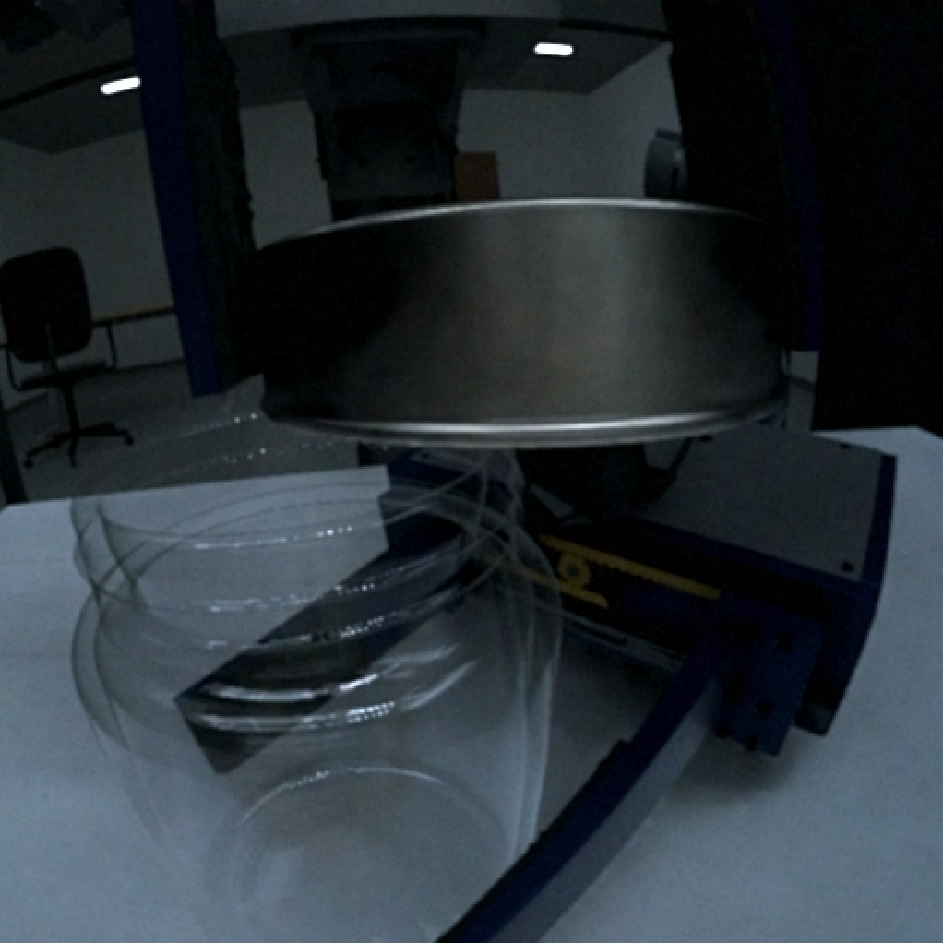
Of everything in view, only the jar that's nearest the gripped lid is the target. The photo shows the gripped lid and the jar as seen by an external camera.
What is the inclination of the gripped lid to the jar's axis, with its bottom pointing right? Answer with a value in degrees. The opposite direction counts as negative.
1
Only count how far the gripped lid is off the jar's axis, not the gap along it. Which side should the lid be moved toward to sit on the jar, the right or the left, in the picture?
left
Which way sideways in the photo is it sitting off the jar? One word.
right
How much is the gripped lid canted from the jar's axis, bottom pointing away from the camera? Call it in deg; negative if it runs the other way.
-1
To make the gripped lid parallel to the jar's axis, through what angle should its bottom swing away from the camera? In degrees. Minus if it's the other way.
1
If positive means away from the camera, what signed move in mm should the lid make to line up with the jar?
-5.6 mm
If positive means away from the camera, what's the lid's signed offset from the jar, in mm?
+5.6 mm
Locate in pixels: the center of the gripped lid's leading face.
[523, 377]
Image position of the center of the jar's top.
[287, 445]
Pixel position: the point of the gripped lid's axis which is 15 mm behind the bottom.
[516, 271]
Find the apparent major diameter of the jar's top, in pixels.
446
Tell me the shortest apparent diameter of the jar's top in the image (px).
135
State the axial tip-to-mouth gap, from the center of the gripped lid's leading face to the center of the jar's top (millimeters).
6.1
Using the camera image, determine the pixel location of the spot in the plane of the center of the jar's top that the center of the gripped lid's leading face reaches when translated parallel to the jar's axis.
[524, 418]
